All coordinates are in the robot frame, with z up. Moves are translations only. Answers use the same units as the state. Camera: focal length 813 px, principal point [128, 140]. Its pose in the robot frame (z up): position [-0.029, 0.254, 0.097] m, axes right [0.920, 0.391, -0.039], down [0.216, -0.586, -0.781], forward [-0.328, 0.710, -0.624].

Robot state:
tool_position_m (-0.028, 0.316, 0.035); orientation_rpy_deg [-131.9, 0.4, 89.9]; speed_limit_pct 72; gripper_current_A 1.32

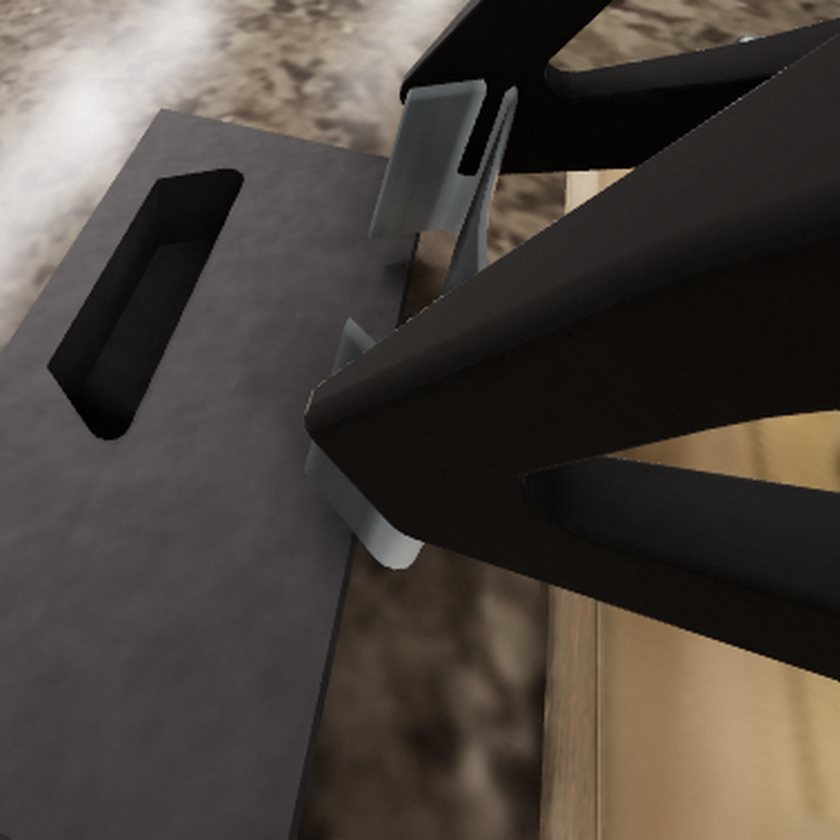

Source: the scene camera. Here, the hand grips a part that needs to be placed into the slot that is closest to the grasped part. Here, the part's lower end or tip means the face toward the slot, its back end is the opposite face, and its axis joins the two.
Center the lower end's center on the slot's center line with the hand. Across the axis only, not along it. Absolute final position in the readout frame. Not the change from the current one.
(-0.058, 0.320, 0.035)
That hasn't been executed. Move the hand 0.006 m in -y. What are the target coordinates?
(-0.028, 0.310, 0.035)
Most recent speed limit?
72%
